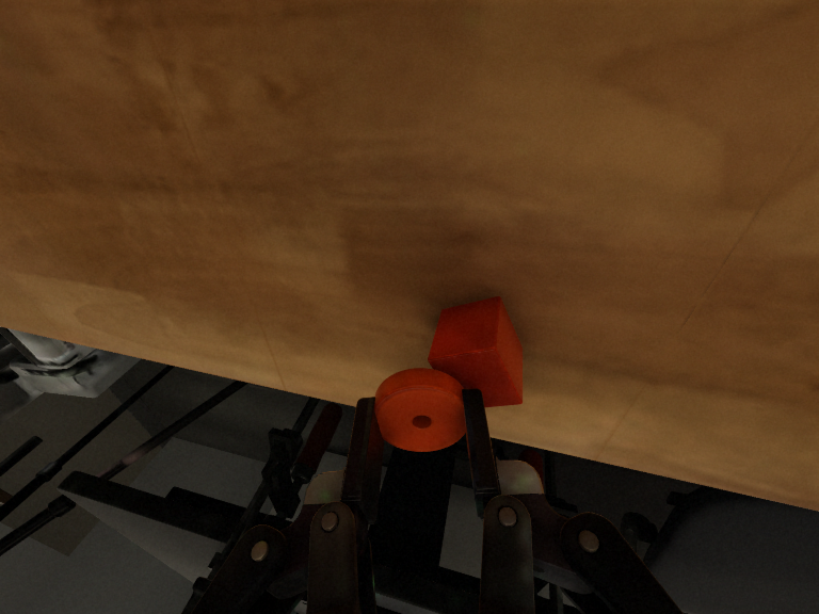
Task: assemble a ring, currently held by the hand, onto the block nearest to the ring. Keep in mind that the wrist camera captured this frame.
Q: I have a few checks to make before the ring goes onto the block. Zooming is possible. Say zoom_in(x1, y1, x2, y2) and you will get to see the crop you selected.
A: zoom_in(280, 210, 610, 540)
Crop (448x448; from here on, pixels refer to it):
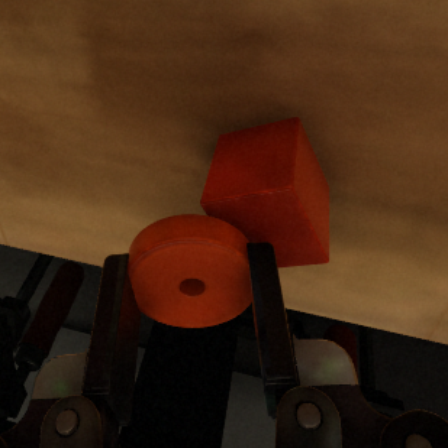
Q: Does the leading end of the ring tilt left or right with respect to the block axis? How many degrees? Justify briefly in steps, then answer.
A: Leading end at (190, 260)
10 mm back along its center line: (190, 287)
If it were straight, that would be at (182, 289)
The difference has a component of 7.7 px right
At about 3.61 px/mm, that's 7.7 / 3.61 = 2.1 mm
Its rear end leans asin(2.1 / 10) = 12° that way, so its leading end points left
So: 12° left
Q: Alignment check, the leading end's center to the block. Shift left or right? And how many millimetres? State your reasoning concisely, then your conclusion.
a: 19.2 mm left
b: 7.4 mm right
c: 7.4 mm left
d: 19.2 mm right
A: Leading end at (190, 260), block at (264, 234)
Gap along the axis ≈ 8.6 mm
Pushed straight on, it lands at (197, 237)
Its miss has a component of 65.0 px left
Scale that way ≈ 3.39 px/mm
Offset = 65.0 / 3.39 = 19.2 mm
So: d
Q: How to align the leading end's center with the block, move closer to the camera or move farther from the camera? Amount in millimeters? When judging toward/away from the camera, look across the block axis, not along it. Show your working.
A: Leading end at (190, 260), block at (264, 234)
Gap along the axis ≈ 8.6 mm
Pushed straight on, it lands at (197, 237)
Its miss has a component of 18.6 px farther from the camera
Scale that way ≈ 2.11 px/mm
Offset = 18.6 / 2.11 = 8.8 mm
So: 8.8 mm closer
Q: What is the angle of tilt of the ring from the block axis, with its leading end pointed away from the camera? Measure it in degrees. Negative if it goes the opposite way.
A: +8
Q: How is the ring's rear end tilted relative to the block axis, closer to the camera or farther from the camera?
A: Closer
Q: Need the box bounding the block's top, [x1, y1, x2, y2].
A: [197, 186, 330, 273]
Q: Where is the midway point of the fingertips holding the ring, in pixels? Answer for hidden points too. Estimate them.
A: (191, 265)
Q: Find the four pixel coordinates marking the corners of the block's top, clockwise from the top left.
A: (197, 203), (292, 186), (330, 265), (241, 273)
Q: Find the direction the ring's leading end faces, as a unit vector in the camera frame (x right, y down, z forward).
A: [0.03, -0.52, 0.85]
